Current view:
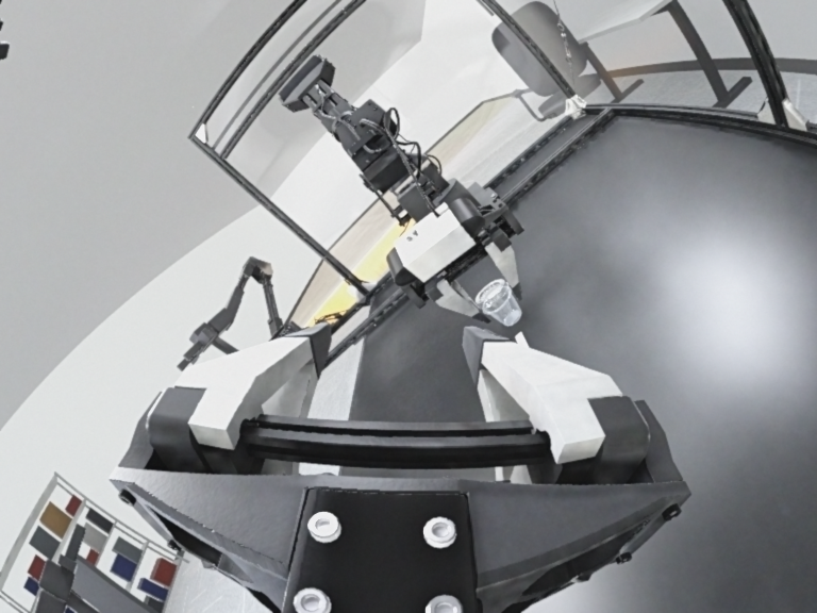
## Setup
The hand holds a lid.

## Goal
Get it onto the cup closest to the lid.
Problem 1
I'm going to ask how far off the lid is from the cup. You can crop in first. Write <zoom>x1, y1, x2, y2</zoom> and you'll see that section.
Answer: <zoom>440, 260, 550, 370</zoom>
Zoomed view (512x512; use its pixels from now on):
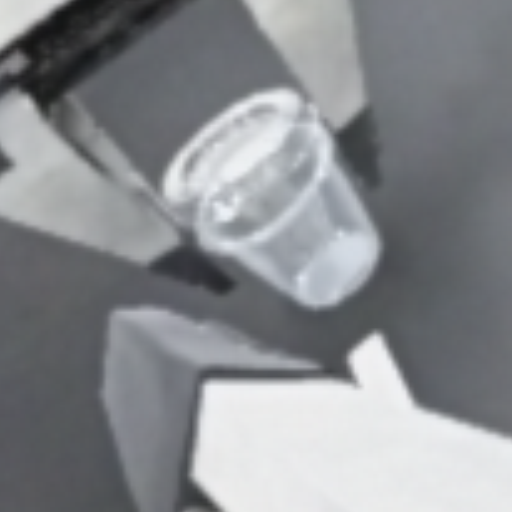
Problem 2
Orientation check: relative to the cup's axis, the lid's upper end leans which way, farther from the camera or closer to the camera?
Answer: Farther
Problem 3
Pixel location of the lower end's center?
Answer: (245, 165)
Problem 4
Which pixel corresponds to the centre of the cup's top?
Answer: (261, 184)
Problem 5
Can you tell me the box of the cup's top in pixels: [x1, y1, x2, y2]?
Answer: [195, 120, 329, 249]
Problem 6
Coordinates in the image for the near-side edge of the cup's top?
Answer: (290, 216)
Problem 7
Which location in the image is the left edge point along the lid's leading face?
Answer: (175, 221)
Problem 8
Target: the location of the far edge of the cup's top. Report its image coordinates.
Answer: (233, 155)
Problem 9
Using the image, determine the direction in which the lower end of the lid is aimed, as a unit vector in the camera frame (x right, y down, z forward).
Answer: [0.64, 0.73, 0.24]
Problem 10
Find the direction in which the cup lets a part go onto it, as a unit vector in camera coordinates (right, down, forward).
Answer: [0.70, 0.62, 0.34]
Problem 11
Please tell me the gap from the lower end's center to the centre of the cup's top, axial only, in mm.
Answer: 4.5
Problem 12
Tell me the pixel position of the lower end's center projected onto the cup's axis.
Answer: (250, 173)
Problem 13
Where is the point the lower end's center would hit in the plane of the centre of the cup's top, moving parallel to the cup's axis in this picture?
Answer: (256, 176)
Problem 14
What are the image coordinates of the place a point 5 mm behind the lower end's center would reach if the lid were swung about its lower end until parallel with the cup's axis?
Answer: (234, 153)
